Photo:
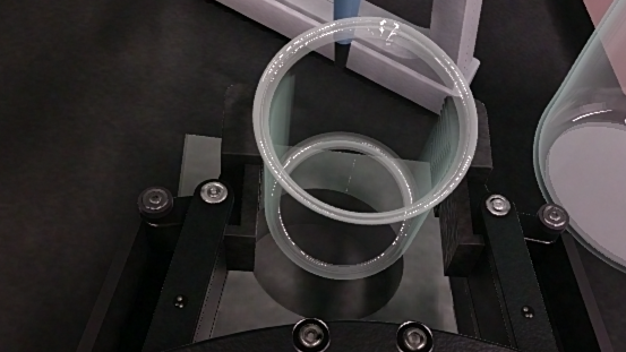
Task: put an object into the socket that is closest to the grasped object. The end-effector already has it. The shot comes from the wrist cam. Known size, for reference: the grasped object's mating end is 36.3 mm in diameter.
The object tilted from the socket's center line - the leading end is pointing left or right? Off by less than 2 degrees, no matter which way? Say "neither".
neither
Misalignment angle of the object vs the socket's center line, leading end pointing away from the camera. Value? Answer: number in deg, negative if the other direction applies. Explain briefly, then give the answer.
If it were straight, the object would be seen about 40° from end-on
It's seen about 20° from end-on
Its tail end leans 40 - 20 = 20° towards the camera, so its leading end points away from the camera
=> 20
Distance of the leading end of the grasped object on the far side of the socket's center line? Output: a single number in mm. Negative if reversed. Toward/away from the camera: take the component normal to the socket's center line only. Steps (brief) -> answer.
Leading end at (342, 206), socket at (327, 250)
Gap along the axis ≈ 8.2 mm
Pushed straight in, it lands at (335, 226)
Its miss has a component of 25.7 px away from the camera
Scale that way ≈ 3.32 px/mm
Offset = 25.7 / 3.32 = 7.7 mm
=> 7.7
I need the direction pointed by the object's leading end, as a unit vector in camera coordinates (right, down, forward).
[-0.10, 0.33, 0.94]
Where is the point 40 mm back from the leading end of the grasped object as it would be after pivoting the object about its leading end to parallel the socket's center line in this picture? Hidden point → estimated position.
(387, 80)
